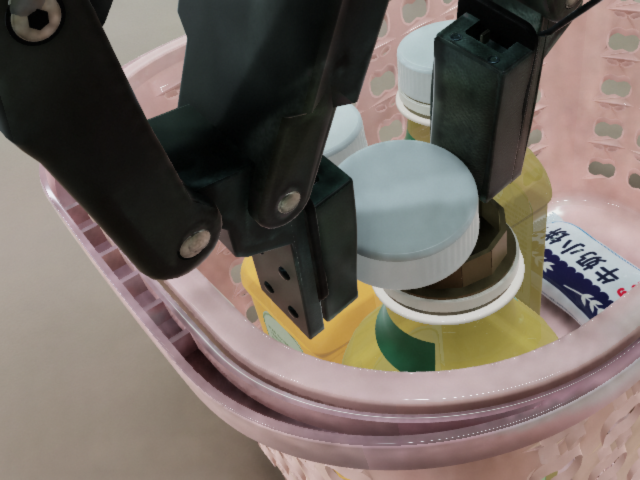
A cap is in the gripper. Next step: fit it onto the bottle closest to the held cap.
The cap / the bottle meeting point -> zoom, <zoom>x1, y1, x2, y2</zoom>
<zoom>250, 60, 570, 380</zoom>
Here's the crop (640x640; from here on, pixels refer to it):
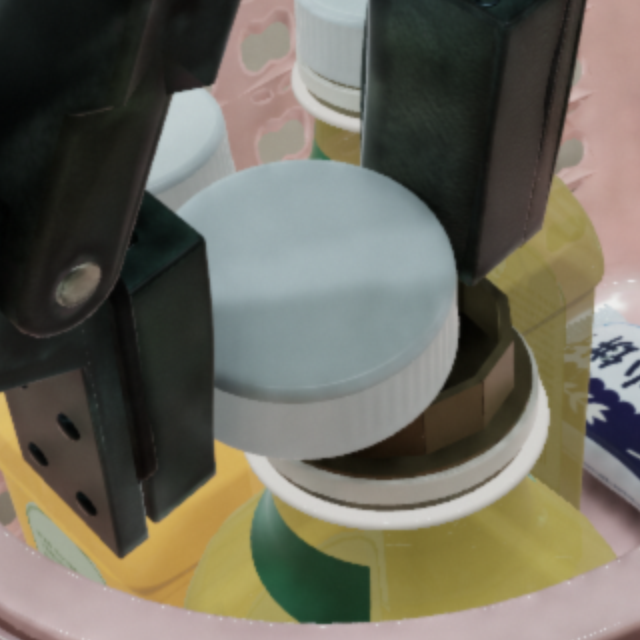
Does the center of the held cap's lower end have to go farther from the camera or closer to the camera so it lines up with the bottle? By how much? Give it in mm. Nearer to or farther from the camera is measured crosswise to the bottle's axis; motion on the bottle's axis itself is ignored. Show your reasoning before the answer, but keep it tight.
Lower end at (302, 332), bottle at (383, 325)
Gap along the axis ≈ 4.2 mm
Pushed straight on, it lands at (305, 356)
Its miss has a component of 23.4 px closer to the camera
Scale that way ≈ 5.06 px/mm
Offset = 23.4 / 5.06 = 4.6 mm
=> Farther, 4.6 mm
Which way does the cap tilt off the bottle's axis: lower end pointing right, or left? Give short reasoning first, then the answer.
Lower end at (302, 332)
10 mm back along its center line: (298, 282)
If it were straight, that would be at (295, 271)
The difference has a component of 2.2 px right
At about 8.19 px/mm, that's 2.2 / 8.19 = 0.3 mm
Its top leans asin(0.3 / 10) = 2° that way, so its lower end points left
=> Left
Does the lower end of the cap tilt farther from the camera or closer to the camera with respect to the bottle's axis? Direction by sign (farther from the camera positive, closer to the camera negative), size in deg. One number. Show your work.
Lower end at (302, 332)
10 mm back along its center line: (298, 282)
If it were straight, that would be at (295, 271)
The difference has a component of 10.5 px closer to the camera
At about 5.09 px/mm, that's 10.5 / 5.09 = 2.1 mm
Its top leans asin(2.1 / 10) = 12° that way, so its lower end points farther from the camera
=> +12
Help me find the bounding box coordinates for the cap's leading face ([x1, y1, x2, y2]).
[151, 218, 457, 460]
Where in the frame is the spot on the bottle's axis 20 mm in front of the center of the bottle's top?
(374, 201)
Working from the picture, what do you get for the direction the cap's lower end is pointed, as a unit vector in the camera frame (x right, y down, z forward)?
[0.14, 0.59, 0.80]
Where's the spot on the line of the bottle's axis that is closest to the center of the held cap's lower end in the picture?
(382, 301)
